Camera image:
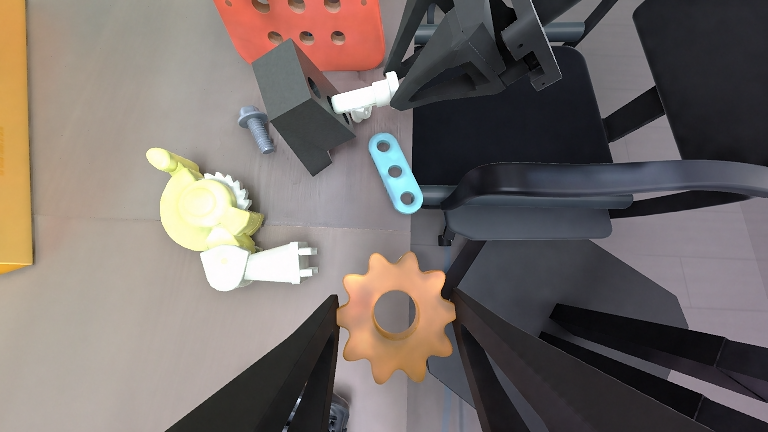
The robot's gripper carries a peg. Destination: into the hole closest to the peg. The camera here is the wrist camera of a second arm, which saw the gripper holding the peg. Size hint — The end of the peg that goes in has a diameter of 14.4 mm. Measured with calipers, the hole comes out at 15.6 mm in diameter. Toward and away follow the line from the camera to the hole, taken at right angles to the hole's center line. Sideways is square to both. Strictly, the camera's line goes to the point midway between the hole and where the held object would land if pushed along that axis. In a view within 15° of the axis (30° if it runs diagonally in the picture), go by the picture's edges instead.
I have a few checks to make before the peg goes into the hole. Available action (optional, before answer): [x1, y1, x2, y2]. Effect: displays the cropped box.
[290, 40, 390, 140]
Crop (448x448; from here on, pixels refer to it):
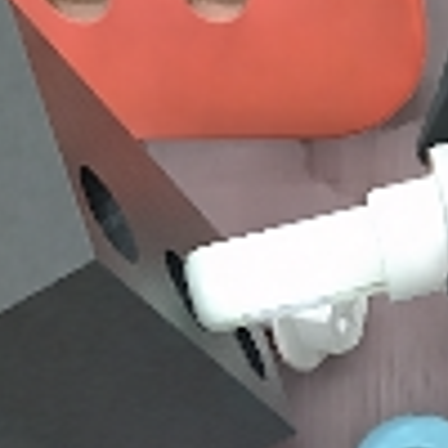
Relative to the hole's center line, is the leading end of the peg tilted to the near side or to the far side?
near side
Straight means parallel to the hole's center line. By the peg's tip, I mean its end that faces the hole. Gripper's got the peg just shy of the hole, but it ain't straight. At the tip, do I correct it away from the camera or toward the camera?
Away
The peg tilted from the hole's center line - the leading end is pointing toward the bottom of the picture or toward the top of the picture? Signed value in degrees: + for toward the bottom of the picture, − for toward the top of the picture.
-12
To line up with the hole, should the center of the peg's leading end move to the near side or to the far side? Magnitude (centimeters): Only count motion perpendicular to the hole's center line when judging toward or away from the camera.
Hard to tell from this view: somewhere between 0.60 cm to the near side and 0.90 cm to the far side. A closer look or another angle would help.
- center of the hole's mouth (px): (188, 290)
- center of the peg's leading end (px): (195, 294)
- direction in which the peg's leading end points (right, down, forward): [-0.98, 0.21, 0.06]
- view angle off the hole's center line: 75°
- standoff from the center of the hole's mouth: 0.18 cm
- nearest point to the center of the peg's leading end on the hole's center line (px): (196, 286)
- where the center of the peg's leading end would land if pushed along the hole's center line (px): (187, 298)
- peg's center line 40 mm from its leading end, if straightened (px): (385, 192)
